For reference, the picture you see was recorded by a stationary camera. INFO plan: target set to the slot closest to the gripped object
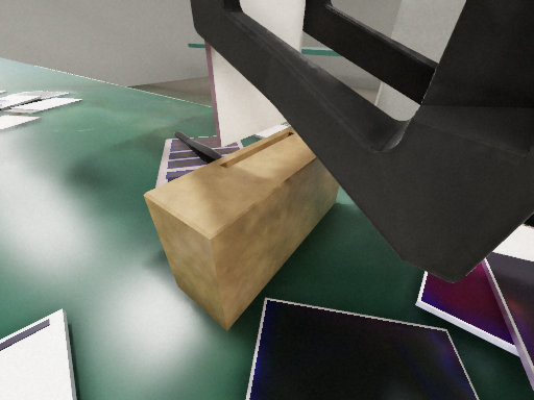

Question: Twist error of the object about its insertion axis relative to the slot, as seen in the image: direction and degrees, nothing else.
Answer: clockwise 6°
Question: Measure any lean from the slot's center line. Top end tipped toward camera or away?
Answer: toward
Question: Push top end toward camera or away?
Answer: away
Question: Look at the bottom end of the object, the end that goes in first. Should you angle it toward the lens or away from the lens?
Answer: toward
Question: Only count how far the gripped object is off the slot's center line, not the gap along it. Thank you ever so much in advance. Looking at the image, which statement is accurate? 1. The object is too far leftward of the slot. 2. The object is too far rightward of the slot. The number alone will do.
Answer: 1
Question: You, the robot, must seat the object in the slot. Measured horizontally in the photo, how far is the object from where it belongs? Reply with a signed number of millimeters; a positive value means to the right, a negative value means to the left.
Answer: -0.8 mm
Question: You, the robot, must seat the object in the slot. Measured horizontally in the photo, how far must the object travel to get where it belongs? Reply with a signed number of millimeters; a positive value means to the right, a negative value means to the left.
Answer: +0.8 mm
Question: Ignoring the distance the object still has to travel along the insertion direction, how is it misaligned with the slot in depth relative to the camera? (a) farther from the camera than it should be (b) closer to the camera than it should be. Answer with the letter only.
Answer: a
